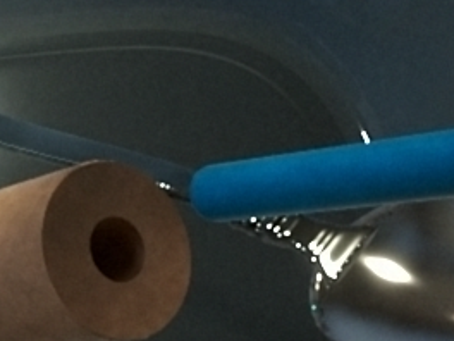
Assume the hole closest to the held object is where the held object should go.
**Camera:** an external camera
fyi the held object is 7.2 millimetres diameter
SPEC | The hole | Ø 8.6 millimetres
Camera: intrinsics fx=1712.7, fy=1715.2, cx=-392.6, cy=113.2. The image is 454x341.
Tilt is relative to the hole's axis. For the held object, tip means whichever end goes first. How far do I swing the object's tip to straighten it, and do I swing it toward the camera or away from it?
2°, away from the camera

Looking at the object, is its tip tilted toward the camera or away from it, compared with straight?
toward

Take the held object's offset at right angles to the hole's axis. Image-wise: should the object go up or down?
Down

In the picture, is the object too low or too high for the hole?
It's too high in the picture.

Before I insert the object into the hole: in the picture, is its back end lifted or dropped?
Dropped

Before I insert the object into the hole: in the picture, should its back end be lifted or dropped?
Lifted

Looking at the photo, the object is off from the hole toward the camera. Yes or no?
No

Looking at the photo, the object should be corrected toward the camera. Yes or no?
Yes
